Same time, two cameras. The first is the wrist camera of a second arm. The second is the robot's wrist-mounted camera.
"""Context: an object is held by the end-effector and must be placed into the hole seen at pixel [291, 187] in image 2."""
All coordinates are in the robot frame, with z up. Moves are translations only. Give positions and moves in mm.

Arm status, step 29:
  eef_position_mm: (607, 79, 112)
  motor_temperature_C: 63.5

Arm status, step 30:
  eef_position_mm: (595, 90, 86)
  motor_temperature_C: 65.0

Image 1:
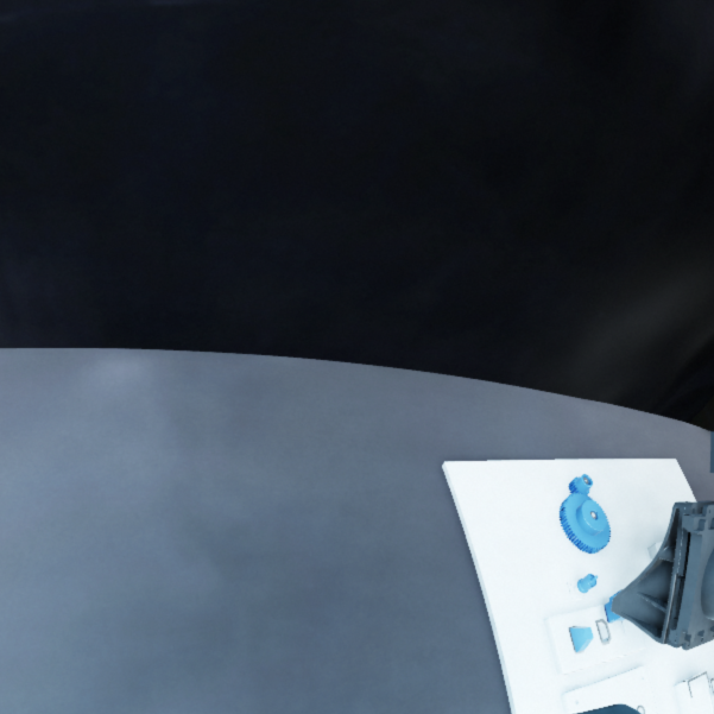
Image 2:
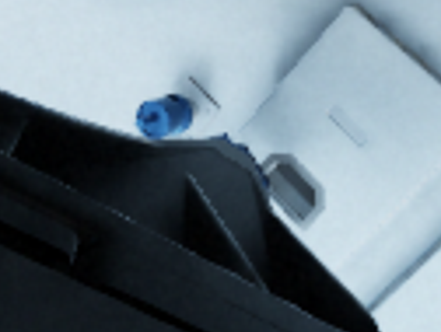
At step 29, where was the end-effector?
(607, 79, 112)
